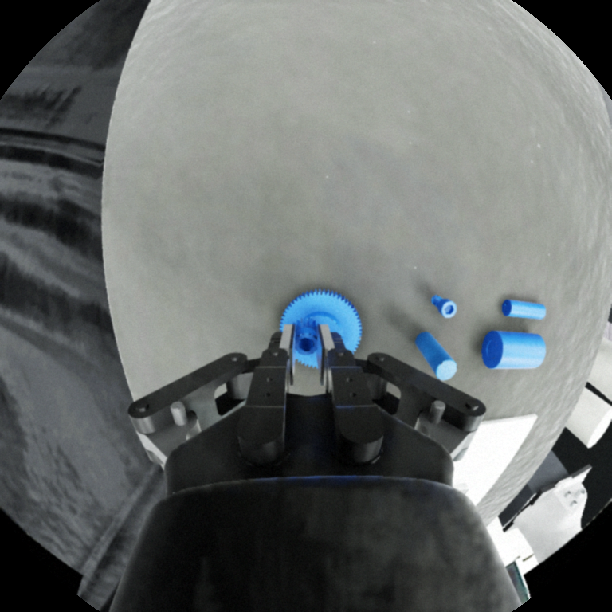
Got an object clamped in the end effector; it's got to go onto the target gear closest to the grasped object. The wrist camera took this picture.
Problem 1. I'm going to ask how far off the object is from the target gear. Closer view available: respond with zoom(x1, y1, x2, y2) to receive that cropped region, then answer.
zoom(240, 270, 370, 400)
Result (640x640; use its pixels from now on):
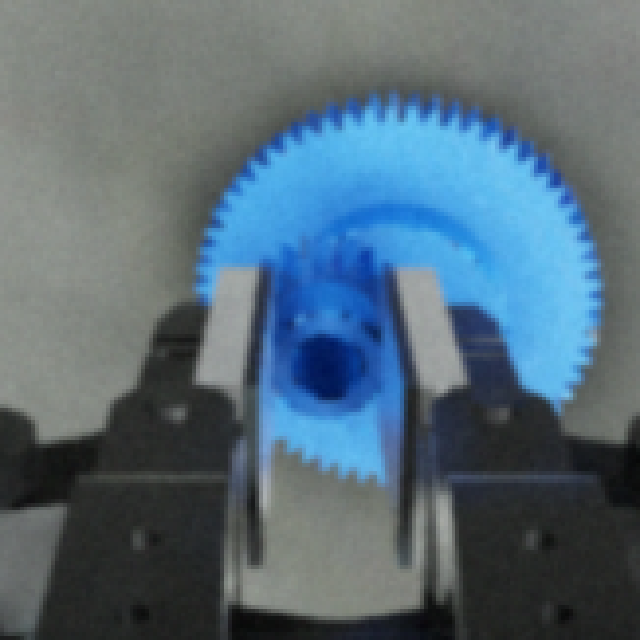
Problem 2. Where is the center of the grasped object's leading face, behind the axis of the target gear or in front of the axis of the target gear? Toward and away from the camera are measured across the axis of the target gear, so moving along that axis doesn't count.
in front
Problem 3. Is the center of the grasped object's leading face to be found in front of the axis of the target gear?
yes
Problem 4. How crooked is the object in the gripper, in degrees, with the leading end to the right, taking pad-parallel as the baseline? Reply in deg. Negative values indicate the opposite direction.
-1
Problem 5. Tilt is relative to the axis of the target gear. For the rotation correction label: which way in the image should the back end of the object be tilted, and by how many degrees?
Left, 7°
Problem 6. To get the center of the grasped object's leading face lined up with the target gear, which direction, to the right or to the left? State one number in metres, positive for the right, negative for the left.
+0.0105
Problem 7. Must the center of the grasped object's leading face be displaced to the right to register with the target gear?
yes
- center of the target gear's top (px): (393, 334)
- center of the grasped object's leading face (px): (323, 305)
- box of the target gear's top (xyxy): [280, 225, 506, 436]
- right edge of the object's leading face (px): (400, 316)
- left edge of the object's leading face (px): (246, 293)
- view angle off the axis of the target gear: 24°
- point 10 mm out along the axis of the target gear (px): (389, 363)
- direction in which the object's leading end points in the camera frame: [-0.03, -0.29, 0.96]
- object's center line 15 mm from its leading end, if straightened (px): (311, 348)
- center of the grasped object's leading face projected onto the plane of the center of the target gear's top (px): (325, 298)
